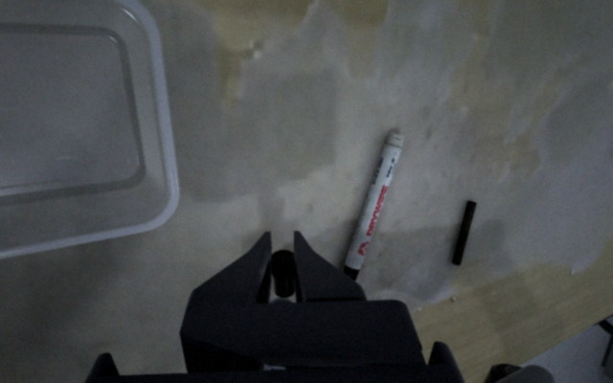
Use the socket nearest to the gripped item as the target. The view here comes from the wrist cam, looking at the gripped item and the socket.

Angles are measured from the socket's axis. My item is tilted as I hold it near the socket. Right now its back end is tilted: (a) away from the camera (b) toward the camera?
b

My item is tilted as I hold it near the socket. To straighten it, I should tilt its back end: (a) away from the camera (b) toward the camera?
a

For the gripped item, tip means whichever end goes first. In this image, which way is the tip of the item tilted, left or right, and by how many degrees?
Right, 8 degrees

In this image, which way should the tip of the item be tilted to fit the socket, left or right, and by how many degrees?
Left, 8 degrees

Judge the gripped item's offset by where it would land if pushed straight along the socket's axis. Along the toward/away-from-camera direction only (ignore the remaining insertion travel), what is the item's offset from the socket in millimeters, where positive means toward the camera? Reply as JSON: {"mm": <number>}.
{"mm": 2}
